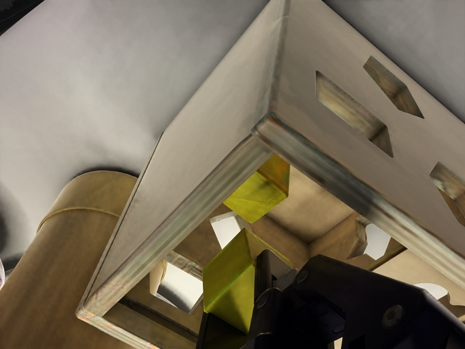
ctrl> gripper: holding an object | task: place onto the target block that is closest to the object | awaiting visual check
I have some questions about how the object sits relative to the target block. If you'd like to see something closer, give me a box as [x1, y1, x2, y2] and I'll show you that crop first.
[140, 129, 360, 349]
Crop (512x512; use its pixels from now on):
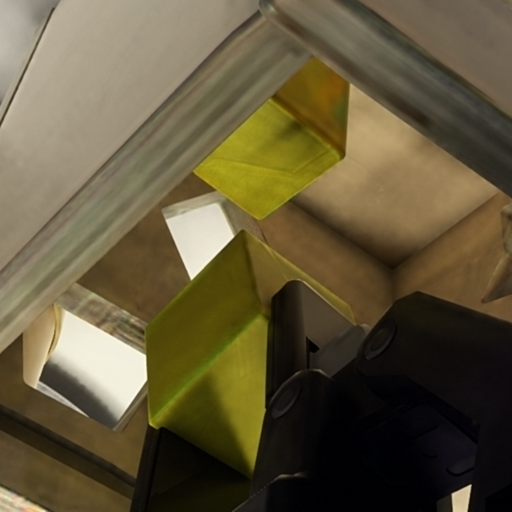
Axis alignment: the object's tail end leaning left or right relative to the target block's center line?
right
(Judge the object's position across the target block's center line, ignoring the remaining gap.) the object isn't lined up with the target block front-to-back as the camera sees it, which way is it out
back, away from the camera
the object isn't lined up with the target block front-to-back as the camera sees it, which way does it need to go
forward, toward the camera
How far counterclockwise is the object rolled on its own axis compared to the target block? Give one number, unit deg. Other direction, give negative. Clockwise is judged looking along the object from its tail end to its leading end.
-1
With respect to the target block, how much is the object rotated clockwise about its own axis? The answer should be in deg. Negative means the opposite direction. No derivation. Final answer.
+1
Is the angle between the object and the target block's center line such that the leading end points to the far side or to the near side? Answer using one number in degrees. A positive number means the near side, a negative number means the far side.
-15
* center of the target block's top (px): x=254, y=156
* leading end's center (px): x=247, y=316
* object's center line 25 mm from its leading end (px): x=263, y=400
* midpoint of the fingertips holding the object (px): x=259, y=376
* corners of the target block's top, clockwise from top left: x=162, y=153, x=249, y=80, x=348, y=158, x=259, y=224
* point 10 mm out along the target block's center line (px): x=249, y=186
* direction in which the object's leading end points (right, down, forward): [-0.09, -0.42, 0.90]
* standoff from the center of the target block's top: 39.4 mm
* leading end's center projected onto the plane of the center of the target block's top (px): x=267, y=183
